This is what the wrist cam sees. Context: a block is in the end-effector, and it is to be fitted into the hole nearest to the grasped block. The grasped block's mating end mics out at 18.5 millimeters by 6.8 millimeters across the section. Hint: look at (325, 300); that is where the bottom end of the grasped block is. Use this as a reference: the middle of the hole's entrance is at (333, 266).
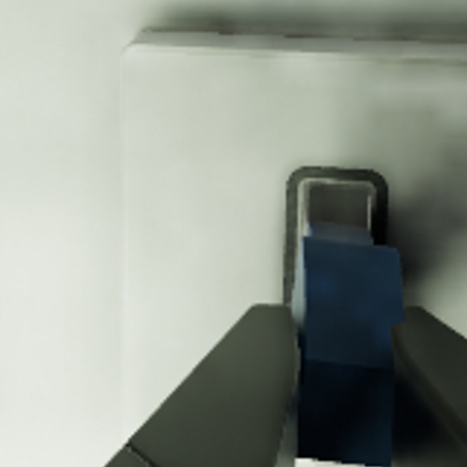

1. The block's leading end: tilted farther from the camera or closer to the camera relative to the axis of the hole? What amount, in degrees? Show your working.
Leading end at (325, 300)
20 mm back along its center line: (342, 385)
If it were straight, that would be at (317, 388)
The difference has a component of 5.1 px closer to the camera
At about 9.64 px/mm, that's 5.1 / 9.64 = 0.5 mm
Its rear end leans asin(0.5 / 20) = 1° that way, so its leading end points farther from the camera
Answer: 1° farther

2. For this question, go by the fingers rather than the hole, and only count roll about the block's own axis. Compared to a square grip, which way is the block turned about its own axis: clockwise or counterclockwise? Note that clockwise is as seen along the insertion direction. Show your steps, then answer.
Across its leading end, its midline runs from (296, 296) to (355, 304)
Square in the fingers, that would run from (295, 300) to (355, 300)
So it's rolled about 7° clockwise
Answer: Clockwise

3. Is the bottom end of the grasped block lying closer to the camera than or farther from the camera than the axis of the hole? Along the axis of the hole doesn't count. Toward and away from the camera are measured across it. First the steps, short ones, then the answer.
Leading end at (325, 300), hole at (333, 266)
Gap along the axis ≈ 1.0 mm
Pushed straight in, it lands at (326, 296)
Its miss has a component of 31.0 px farther from the camera
Scale that way ≈ 8.26 px/mm
Offset = 31.0 / 8.26 = 3.8 mm
Answer: Farther

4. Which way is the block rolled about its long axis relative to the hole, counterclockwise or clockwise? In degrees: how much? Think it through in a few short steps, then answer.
Across its leading end, its midline runs from (296, 296) to (355, 304)
Matched to the hole, that would run from (295, 299) to (355, 301)
So it's rolled about 7° clockwise
Answer: 7° clockwise

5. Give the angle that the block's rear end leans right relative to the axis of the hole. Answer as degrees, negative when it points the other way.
7

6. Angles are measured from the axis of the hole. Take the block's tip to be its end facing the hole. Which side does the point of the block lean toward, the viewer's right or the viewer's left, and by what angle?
The viewer's left, 7°

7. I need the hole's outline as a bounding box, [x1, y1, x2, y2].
[297, 181, 371, 348]

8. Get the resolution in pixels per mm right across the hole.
8.9

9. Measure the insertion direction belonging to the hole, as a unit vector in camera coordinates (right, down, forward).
[0.11, -0.22, 0.97]

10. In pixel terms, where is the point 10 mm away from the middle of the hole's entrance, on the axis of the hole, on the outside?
(330, 303)

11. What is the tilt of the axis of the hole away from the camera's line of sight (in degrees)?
22

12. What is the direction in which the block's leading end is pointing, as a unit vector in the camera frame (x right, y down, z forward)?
[-0.01, -0.20, 0.98]

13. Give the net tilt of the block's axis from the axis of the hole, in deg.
7

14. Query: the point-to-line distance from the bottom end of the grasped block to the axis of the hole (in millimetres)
3.8
